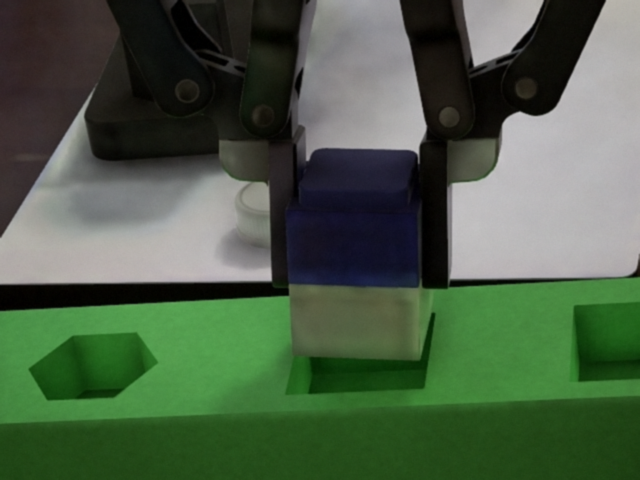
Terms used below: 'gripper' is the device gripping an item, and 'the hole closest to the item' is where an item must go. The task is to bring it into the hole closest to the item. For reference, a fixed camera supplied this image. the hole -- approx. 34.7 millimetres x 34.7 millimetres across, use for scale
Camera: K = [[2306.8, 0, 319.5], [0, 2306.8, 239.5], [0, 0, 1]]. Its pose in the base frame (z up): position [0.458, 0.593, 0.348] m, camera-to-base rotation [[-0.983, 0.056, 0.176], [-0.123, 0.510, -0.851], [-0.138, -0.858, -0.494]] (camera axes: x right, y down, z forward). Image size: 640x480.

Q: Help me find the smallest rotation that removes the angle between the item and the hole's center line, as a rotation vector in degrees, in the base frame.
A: [-6, 5, 0]
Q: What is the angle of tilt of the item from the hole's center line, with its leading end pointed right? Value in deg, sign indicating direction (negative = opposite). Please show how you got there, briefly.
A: Leading end at x=364, y=330
30 mm back along its center line: x=360, y=220
If it were straight, that would be at x=348, y=227
The difference has a component of 13.0 px right
At about 4.09 px/mm, that's 13.0 / 4.09 = 3.2 mm
Its top leans asin(3.2 / 30) = 6° that way, so its leading end points left
Final answer: -6
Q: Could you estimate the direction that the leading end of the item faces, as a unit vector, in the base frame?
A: [0.09, 0.11, -0.99]
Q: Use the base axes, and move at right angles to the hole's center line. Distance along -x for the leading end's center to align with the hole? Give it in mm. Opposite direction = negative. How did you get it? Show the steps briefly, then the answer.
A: Move right ≈ -1.5 mm, along [-0.98, -0.19, 0.00]
Move to the far side ≈ -1.8 mm, along [0.19, -0.98, 0.00]
x: -1.5 × -0.98 + -1.8 × 0.19 = 1.1 mm
Final answer: -1.1
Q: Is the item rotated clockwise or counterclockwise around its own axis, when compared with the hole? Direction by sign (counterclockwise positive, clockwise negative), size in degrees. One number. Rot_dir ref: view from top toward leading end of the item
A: -1
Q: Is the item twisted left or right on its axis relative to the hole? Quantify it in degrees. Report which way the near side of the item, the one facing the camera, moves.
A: 1° left
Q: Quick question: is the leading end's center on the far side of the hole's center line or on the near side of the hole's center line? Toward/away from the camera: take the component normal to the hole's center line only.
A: far side
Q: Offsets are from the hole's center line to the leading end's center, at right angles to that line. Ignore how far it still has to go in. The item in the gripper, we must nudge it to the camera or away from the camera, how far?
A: To the camera, 1.8 mm.
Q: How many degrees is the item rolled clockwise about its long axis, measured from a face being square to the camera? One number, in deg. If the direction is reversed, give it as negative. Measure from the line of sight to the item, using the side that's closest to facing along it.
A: 8
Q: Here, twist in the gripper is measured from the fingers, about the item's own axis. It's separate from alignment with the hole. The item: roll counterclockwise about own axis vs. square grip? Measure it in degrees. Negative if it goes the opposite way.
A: -2
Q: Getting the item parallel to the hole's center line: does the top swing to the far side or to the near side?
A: near side
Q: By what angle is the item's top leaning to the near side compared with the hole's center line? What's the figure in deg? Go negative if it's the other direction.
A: -5
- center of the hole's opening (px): x=361, y=352
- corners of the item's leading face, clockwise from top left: x=311, y=300, x=434, y=304, x=420, y=361, x=291, y=356
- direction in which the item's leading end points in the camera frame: [0.04, 0.91, 0.41]
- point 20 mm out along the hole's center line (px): x=351, y=285
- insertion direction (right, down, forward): [0.14, 0.86, 0.49]
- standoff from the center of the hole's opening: 5.4 mm
